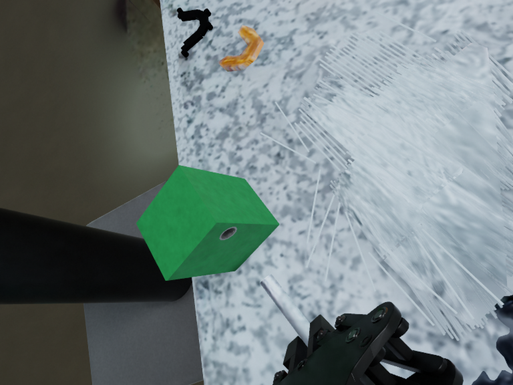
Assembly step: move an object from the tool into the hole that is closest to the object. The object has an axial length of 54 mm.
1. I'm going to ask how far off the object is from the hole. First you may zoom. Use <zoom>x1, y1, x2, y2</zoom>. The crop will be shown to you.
<zoom>180, 200, 310, 330</zoom>
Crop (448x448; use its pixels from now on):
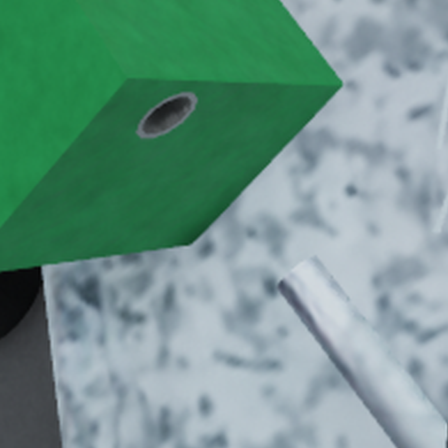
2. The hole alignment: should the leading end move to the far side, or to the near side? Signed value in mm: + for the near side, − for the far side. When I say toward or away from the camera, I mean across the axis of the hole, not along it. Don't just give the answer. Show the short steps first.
Leading end at (297, 273), hole at (167, 115)
Gap along the axis ≈ 30.8 mm
Pushed straight in, it lands at (193, 119)
Its miss has a component of 18.2 px to the far side
Scale that way ≈ 2.56 px/mm
Offset = 18.2 / 2.56 = 7.1 mm
Answer: +7.1
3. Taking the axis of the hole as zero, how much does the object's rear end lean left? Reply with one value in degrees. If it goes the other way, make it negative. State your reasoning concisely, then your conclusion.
Leading end at (297, 273)
20 mm back along its center line: (380, 381)
If it were straight, that would be at (373, 385)
The difference has a component of 7.8 px right
At about 6.93 px/mm, that's 7.8 / 6.93 = 1.1 mm
Its rear end leans asin(1.1 / 20) = 3° that way, so its leading end points left
Answer: -3
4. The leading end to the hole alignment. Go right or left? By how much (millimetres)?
3.2 mm left
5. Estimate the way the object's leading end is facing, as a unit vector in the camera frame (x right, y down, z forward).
[-0.59, -0.68, 0.43]
